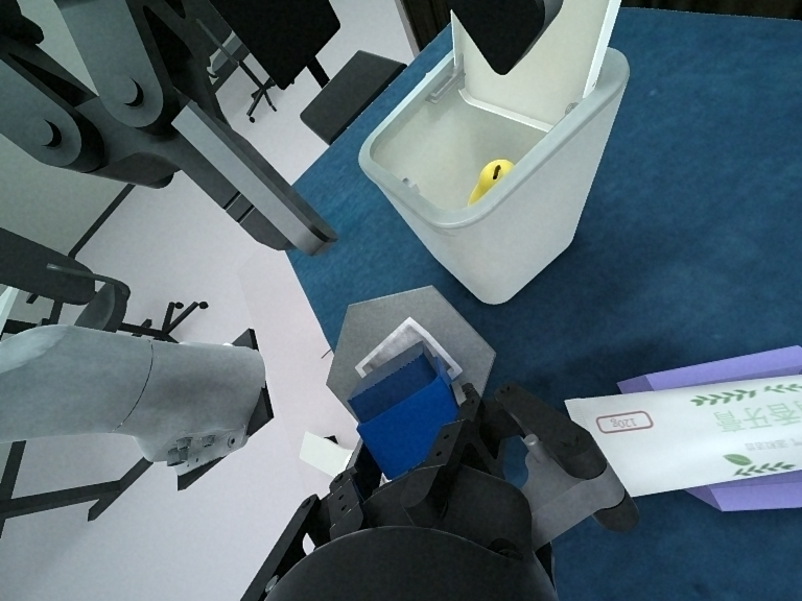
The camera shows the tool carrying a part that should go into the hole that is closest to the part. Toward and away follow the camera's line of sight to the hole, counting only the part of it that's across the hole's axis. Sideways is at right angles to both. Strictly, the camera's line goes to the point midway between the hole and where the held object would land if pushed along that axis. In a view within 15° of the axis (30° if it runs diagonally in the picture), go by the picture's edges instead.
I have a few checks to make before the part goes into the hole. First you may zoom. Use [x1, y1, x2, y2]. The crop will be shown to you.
[320, 310, 500, 490]
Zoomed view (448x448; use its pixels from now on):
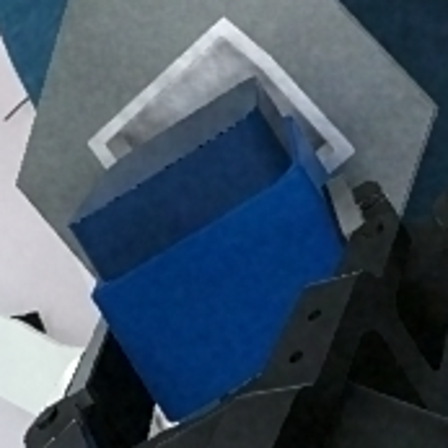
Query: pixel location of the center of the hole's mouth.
[214, 148]
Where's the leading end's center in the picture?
[226, 186]
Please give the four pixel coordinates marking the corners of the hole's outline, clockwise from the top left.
[99, 147], [227, 30], [336, 150], [202, 265]
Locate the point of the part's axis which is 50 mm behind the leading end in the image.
[218, 248]
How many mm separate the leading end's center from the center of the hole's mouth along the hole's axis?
Can't tell exactly from this far: roughly 11 to 37 mm. A closer look would settle it.
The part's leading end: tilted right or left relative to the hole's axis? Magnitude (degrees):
Left, 4 degrees
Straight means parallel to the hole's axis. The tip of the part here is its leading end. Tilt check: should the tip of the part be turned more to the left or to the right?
right
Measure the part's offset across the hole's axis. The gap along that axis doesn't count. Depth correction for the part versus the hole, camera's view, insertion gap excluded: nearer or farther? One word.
nearer
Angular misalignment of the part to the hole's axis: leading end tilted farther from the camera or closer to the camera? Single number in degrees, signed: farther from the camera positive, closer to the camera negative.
+3
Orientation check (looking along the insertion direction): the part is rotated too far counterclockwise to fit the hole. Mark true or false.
False
